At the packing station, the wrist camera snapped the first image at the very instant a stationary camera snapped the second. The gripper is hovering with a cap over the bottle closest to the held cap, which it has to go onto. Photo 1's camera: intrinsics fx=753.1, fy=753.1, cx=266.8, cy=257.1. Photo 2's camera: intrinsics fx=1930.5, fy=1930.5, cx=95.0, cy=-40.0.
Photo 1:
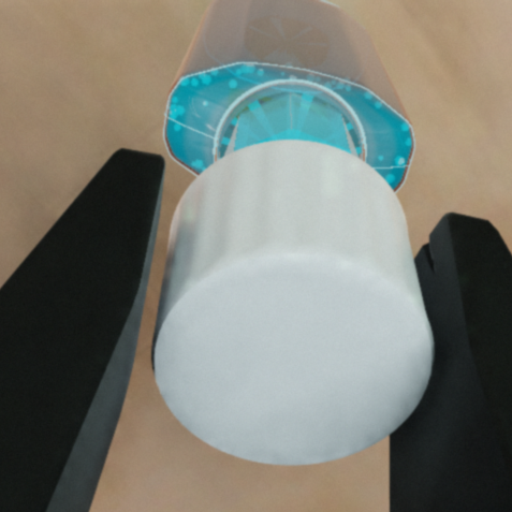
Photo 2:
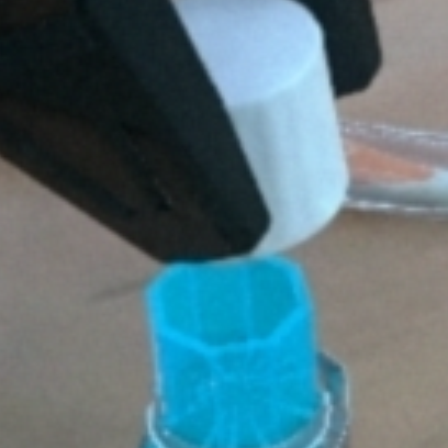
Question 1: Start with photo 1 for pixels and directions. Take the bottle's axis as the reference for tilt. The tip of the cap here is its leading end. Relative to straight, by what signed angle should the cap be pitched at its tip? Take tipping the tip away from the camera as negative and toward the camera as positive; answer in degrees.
-5°

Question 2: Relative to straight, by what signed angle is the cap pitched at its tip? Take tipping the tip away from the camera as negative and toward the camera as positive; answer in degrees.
+5°

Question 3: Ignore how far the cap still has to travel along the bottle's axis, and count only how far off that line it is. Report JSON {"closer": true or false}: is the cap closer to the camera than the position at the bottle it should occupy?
{"closer": true}
